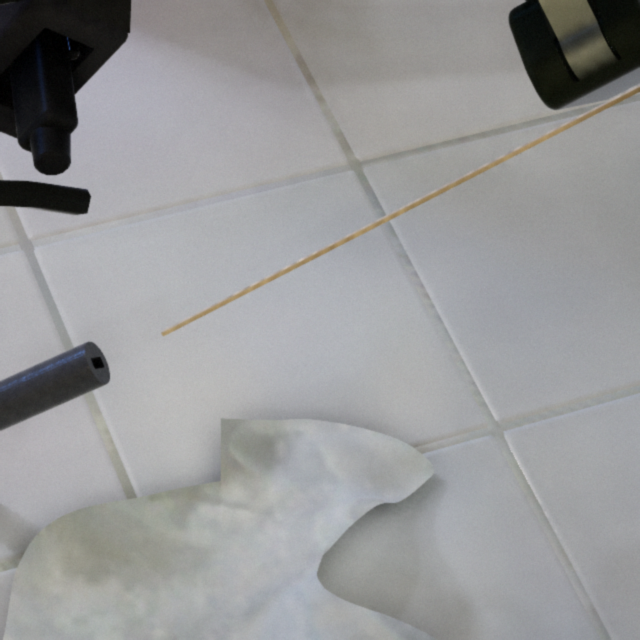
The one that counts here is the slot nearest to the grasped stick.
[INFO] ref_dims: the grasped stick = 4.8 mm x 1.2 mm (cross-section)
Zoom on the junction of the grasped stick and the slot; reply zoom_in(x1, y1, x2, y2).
zoom_in(20, 180, 300, 460)
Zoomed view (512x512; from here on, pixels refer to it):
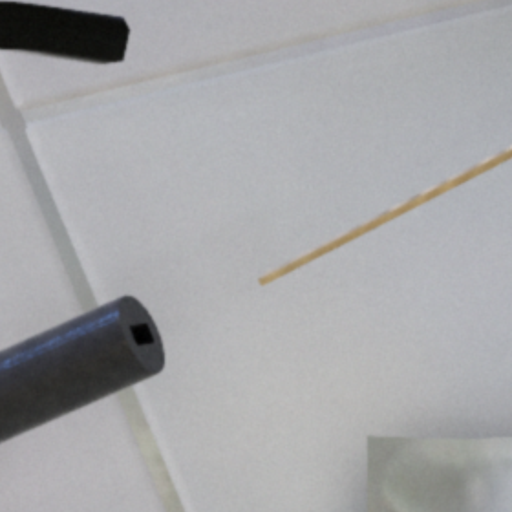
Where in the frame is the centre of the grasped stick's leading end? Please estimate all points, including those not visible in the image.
(263, 279)
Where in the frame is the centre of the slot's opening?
(142, 334)
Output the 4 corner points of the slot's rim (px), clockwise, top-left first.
(128, 325), (147, 323), (154, 342), (136, 345)
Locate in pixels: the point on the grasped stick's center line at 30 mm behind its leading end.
(437, 190)
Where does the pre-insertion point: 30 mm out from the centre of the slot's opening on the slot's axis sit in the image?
(316, 256)
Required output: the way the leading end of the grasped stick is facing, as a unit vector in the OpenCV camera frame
[-0.84, 0.42, 0.34]
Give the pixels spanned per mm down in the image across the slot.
6.8
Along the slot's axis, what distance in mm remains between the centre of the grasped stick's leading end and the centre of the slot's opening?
24.3 mm
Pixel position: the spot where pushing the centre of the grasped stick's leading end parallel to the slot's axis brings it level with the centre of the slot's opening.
(120, 342)
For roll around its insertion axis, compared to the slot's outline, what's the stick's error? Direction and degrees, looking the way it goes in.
Counterclockwise 12.5°
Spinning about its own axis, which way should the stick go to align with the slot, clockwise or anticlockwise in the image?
It should go clockwise.
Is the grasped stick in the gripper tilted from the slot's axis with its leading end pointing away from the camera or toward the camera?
Away
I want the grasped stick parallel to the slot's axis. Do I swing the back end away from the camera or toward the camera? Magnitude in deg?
Away, 1.7 deg
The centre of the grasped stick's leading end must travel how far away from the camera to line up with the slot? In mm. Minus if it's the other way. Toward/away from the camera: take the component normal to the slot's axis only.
8.5
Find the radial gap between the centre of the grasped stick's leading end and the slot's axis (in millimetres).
8.5 mm
